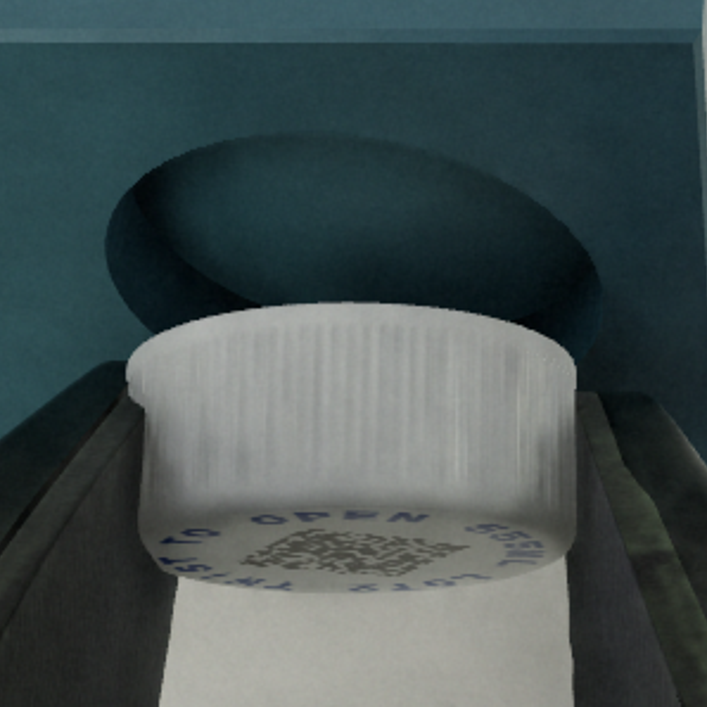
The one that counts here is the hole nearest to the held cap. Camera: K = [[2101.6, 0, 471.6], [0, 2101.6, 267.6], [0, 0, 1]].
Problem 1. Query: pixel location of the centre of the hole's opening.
(353, 288)
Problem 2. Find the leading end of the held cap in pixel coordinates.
(352, 372)
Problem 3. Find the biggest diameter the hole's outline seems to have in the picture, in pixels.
501 px
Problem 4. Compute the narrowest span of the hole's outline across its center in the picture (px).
275 px
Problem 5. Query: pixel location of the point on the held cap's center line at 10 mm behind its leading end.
(351, 517)
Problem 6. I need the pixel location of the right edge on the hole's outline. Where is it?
(599, 330)
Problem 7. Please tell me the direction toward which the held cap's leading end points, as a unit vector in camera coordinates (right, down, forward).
[-0.01, -0.94, 0.34]
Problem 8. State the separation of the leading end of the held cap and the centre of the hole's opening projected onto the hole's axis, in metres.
0.0066 m
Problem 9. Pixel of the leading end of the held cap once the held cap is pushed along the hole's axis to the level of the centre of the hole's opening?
(366, 292)
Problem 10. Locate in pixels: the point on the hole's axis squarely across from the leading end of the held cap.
(339, 369)
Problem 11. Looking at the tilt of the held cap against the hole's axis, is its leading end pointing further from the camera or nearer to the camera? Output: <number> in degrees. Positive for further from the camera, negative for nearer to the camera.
-14
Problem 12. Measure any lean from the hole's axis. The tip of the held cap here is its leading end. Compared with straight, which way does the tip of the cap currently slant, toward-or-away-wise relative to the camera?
Toward the camera
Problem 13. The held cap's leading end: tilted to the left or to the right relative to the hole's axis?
Left
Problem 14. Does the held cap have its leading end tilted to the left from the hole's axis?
Yes
